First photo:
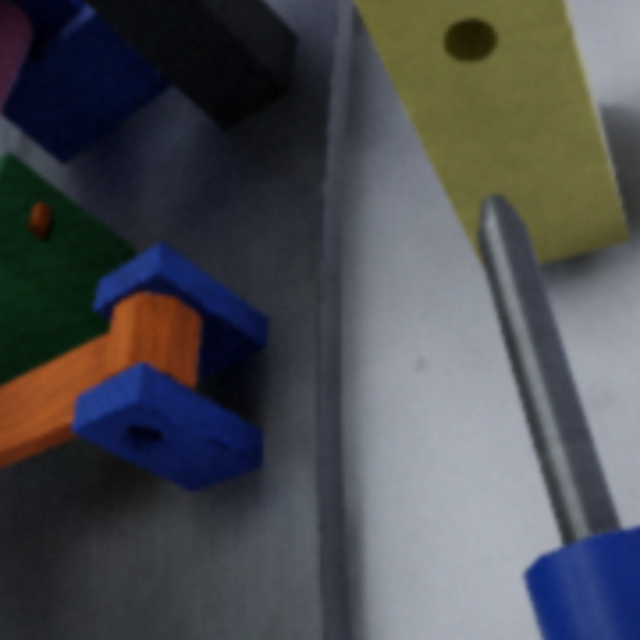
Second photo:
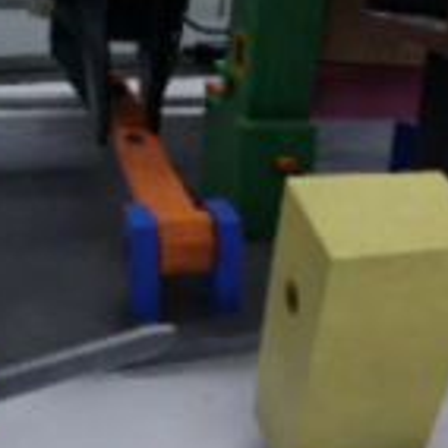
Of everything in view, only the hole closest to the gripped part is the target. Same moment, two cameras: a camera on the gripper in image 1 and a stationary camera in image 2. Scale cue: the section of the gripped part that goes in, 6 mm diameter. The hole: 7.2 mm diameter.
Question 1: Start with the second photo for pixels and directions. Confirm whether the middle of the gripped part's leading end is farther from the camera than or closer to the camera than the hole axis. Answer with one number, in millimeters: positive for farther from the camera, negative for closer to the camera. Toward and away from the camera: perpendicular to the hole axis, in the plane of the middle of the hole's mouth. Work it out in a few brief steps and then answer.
The second photo: leading end at [175, 331], hole at [291, 297]
The first photo: leading end at [492, 200], hole at [470, 40]
Let g be the gap along the axis, d the offset away from the second photo's camera, and s the offset downward in the second photo
s ≈ 4.0 mm
In the second photo it looks 23.5 mm out along the axis: 0.94 g + 0.33 d = 23.5
In the first photo it looks 0.8 mm across the axis (right is positive): -0.56 d + 0.83 s = 0.8
Solving: g = 23.4 mm, d = 4.5 mm
=> 4.5
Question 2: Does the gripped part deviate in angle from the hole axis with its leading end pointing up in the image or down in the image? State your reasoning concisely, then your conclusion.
Leading end at [175, 331]
30 mm back along its center line: [30, 375]
If it were straight, that would be at [24, 347]
The difference has a component of 28.5 px down in the image
At about 5.62 px/mm, that's 28.5 / 5.62 = 5.1 mm
Its back end leans asin(5.1 / 30) = 10° that way, so its leading end points up in the image
=> Up
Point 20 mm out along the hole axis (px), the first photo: [480, 144]
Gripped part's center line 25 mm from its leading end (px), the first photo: [546, 388]
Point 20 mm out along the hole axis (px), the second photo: [194, 307]
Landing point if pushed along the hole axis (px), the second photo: [287, 318]
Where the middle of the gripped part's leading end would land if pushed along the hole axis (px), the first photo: [479, 75]
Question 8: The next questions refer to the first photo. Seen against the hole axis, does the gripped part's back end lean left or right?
Right
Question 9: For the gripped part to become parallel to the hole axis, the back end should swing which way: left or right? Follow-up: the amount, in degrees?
7 degrees left
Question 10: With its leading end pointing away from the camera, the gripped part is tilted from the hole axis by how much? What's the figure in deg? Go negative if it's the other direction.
-7
